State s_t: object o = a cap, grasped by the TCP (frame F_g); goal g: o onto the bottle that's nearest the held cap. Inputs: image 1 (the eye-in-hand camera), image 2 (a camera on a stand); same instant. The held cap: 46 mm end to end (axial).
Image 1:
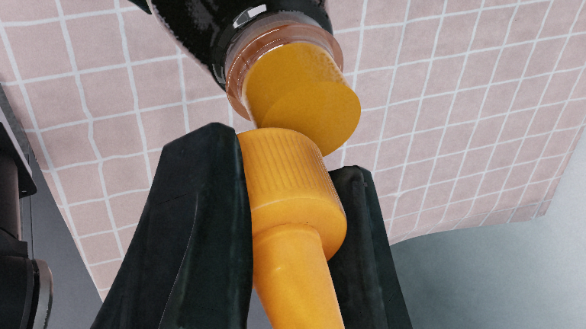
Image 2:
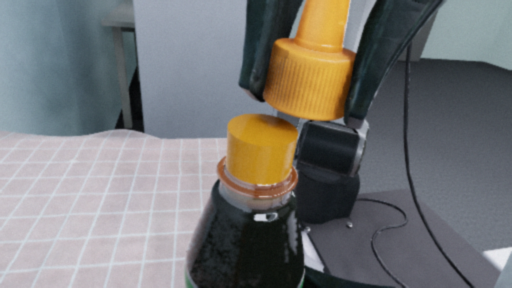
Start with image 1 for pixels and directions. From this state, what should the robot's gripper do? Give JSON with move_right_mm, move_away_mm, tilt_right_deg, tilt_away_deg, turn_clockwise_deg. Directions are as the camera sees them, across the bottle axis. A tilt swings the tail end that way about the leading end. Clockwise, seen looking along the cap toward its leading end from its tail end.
{"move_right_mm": 16.9, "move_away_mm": 0.1, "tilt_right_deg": 2, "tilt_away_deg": 1, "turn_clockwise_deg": 0}
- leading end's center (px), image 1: (256, 179)
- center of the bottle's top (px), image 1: (311, 125)
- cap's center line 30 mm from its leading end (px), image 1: (294, 288)
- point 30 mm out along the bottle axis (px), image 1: (361, 220)
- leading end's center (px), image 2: (304, 102)
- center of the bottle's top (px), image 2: (263, 128)
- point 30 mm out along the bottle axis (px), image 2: (274, 41)
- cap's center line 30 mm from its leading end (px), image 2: (325, 15)
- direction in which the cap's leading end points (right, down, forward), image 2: [-0.14, 0.86, 0.49]
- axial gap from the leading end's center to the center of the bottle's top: 8 mm
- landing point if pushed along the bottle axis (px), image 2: (300, 122)
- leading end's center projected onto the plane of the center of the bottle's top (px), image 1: (246, 155)
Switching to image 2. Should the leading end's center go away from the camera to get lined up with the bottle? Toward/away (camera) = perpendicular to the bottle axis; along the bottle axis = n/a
no
